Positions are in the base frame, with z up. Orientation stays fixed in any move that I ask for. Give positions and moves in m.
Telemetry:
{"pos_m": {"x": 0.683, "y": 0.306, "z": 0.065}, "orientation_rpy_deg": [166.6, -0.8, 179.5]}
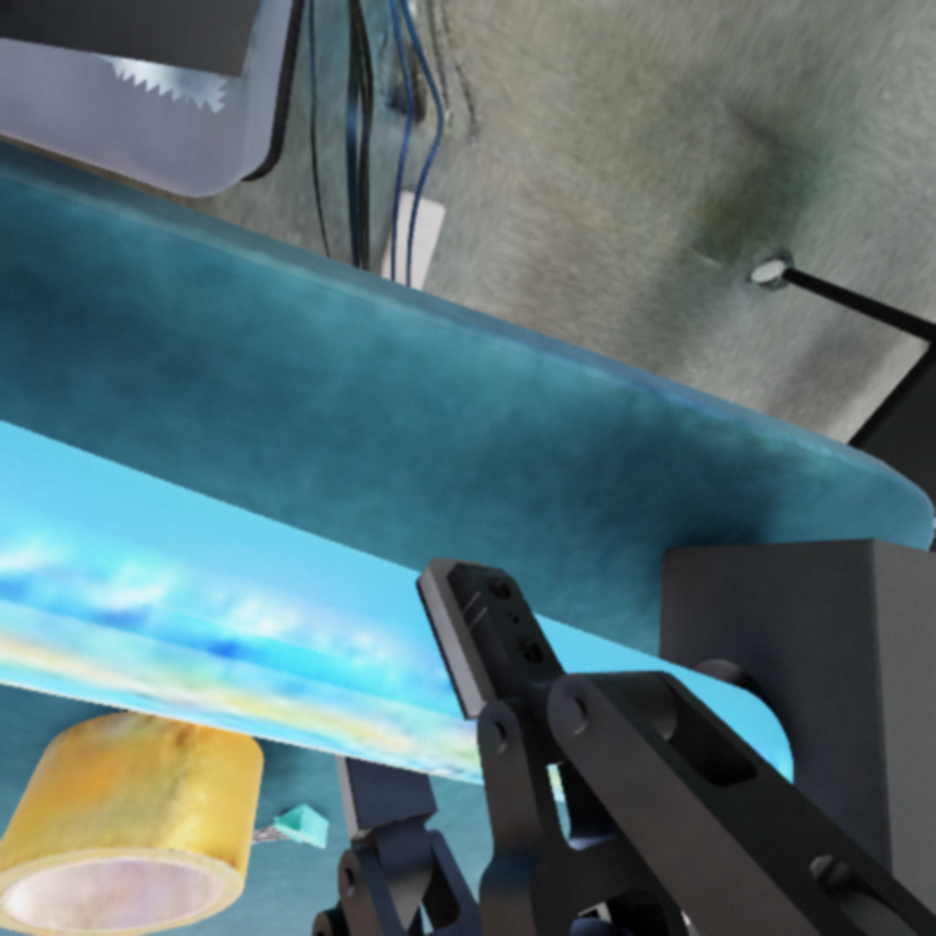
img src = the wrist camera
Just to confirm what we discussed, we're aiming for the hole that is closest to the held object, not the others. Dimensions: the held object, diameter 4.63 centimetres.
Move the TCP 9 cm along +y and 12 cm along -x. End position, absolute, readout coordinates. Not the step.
{"x": 0.563, "y": 0.396, "z": 0.065}
